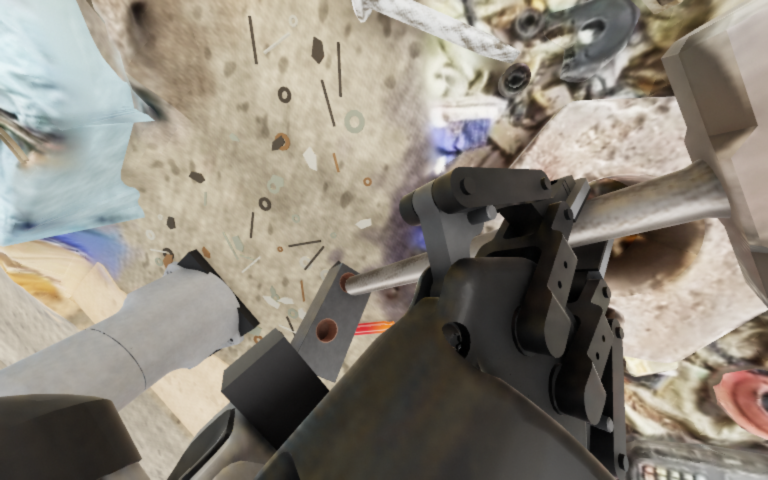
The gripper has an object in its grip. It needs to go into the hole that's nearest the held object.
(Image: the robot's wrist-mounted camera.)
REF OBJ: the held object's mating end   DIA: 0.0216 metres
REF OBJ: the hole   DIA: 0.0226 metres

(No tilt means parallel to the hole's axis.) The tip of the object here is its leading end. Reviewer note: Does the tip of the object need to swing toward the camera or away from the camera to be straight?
The tip needs to swing 8° away from the camera.
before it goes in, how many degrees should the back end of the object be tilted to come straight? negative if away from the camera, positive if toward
+8°
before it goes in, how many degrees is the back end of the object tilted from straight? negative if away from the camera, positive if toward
-8°
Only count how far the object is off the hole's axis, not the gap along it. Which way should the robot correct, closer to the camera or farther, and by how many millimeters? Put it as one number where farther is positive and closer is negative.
+4.4 mm
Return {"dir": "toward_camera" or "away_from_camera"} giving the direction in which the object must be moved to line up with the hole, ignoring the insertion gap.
{"dir": "away_from_camera"}
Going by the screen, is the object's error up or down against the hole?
The error is down on the screen.
